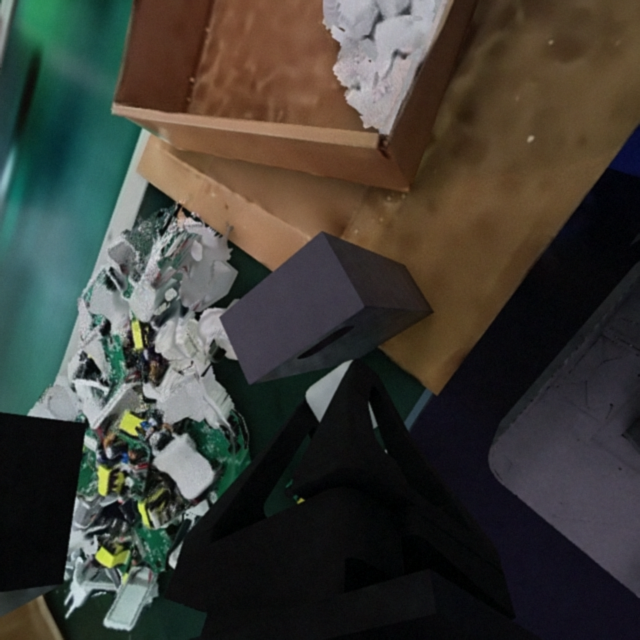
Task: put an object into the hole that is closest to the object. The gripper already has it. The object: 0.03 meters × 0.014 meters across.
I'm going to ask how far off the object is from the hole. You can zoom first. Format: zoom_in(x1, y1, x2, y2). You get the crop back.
zoom_in(240, 280, 370, 410)
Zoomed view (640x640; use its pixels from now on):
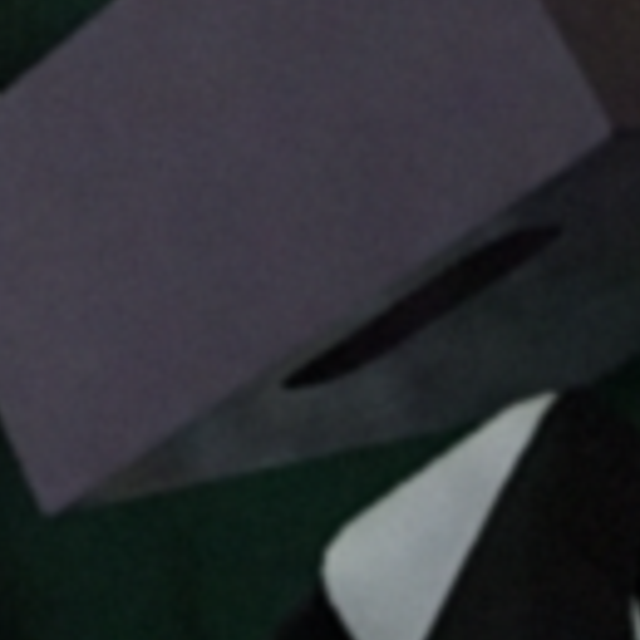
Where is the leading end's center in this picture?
(437, 463)
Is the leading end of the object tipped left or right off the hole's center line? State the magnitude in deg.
4.8° left
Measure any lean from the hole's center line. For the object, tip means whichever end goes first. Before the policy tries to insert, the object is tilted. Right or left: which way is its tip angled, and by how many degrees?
Left, 4.8 degrees
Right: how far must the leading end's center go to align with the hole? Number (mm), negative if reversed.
5.1
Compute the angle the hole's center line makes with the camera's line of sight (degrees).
78.2
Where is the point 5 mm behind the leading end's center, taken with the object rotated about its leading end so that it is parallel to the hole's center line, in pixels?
(462, 512)
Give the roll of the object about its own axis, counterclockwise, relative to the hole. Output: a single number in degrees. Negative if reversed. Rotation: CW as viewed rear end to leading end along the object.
-3.9
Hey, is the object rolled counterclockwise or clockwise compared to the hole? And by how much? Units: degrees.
3.9° clockwise
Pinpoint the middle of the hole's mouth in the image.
(420, 309)
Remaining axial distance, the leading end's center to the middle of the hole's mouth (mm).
13.7 mm
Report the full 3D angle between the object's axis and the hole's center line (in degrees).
4.8
